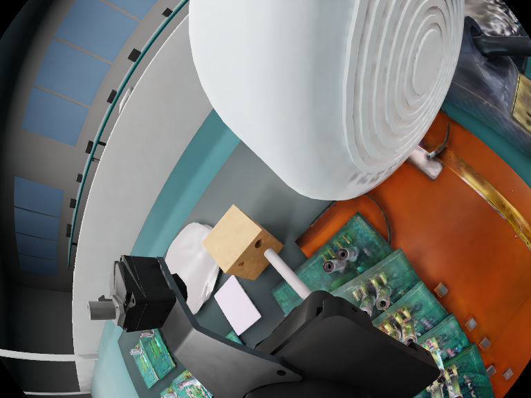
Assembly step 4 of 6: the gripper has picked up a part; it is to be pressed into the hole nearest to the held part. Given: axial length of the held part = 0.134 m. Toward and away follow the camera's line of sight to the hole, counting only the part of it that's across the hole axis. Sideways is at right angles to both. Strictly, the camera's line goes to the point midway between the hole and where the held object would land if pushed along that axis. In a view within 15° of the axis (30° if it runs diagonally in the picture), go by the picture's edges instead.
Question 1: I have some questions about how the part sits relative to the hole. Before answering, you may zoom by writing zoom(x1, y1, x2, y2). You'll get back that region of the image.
zoom(220, 200, 320, 300)
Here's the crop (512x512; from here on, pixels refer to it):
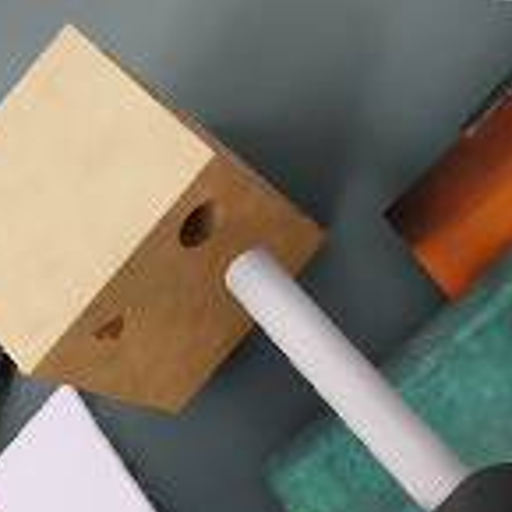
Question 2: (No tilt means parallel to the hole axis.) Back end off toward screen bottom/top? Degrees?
Toward screen bottom, 5.1°
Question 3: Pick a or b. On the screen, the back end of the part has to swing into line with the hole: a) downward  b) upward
b
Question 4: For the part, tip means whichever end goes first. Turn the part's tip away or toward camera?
toward
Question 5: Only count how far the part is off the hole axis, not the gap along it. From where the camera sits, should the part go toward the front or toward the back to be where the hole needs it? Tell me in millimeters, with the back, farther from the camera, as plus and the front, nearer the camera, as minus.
-8.3 mm
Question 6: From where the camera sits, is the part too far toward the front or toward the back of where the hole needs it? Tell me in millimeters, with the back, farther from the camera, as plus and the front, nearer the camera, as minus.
+8.3 mm
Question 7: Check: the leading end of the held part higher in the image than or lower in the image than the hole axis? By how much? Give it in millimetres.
Lower, 0.4 mm
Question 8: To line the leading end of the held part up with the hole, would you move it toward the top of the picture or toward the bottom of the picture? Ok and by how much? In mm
Up, 0.4 mm
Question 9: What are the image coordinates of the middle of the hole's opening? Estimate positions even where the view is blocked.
(202, 223)
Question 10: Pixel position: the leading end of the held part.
(245, 266)
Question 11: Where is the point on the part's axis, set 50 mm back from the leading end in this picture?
(417, 457)
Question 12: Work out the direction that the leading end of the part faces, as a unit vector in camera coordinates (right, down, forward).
[-0.56, -0.51, 0.64]
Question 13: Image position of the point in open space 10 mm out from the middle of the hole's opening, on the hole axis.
(237, 256)
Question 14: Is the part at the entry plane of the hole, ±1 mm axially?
No
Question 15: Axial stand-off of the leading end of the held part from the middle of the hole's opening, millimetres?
8.3 mm
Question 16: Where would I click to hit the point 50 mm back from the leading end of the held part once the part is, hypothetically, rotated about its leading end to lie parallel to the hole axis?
(438, 440)
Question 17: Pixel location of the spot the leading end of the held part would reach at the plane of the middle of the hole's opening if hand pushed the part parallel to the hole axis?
(217, 240)
